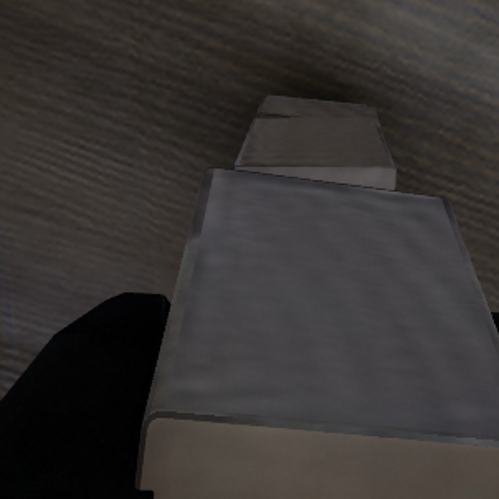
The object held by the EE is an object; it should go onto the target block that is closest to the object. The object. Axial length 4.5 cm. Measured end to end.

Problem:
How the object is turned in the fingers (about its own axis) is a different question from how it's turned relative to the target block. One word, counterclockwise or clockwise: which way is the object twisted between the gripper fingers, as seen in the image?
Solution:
clockwise
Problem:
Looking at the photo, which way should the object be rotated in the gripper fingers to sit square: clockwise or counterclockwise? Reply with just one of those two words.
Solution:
counterclockwise
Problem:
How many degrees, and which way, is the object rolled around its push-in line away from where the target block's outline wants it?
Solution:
7° clockwise.
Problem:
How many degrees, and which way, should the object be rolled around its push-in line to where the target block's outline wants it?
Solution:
7° counterclockwise.
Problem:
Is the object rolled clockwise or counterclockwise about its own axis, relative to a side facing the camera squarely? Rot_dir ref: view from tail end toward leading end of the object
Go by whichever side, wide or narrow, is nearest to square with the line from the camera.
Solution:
clockwise
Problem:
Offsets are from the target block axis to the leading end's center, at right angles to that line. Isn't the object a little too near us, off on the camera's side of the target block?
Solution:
Yes
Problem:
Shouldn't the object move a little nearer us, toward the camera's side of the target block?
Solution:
No
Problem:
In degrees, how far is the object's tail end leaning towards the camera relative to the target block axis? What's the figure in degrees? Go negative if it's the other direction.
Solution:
-11
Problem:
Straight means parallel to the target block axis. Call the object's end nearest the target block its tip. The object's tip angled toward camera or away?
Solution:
toward
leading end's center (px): [315, 271]
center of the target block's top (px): [314, 236]
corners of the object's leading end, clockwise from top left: [205, 163], [453, 190], [406, 360], [198, 340]
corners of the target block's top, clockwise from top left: [232, 165], [397, 166], [392, 302], [237, 300]
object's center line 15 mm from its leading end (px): [312, 367]
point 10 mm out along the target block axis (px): [313, 264]
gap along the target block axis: 31.4 mm
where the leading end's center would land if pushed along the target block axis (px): [319, 178]
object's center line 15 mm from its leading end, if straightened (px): [312, 347]
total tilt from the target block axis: 11°
